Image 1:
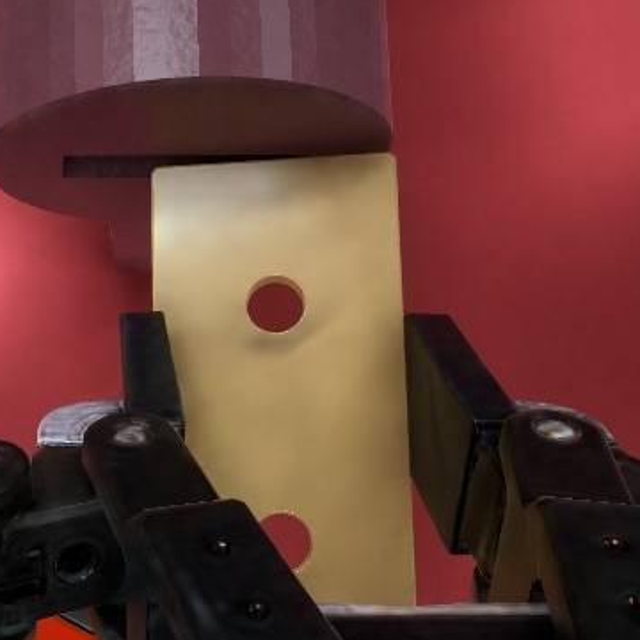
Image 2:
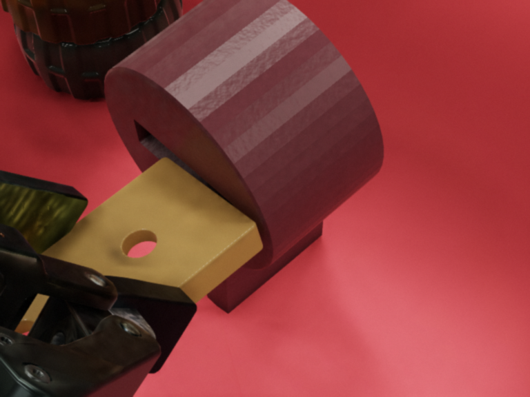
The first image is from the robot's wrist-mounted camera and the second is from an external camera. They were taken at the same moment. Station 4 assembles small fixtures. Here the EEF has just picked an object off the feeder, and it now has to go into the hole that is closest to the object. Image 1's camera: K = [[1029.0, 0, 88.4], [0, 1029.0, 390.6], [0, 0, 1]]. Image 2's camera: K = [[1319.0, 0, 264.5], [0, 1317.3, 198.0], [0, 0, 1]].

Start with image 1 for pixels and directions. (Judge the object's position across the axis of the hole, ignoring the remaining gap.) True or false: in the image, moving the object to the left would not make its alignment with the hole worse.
True

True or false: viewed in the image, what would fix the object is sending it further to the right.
False

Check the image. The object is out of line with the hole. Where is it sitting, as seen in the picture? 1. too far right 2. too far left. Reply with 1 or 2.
1

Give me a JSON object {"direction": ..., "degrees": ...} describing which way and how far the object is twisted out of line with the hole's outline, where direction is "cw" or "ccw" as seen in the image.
{"direction": "ccw", "degrees": 12}

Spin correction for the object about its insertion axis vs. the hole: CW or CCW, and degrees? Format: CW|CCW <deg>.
CW 12

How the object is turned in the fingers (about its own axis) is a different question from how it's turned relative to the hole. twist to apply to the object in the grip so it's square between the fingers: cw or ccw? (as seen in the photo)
cw

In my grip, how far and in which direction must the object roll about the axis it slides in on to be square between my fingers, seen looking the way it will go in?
10° clockwise
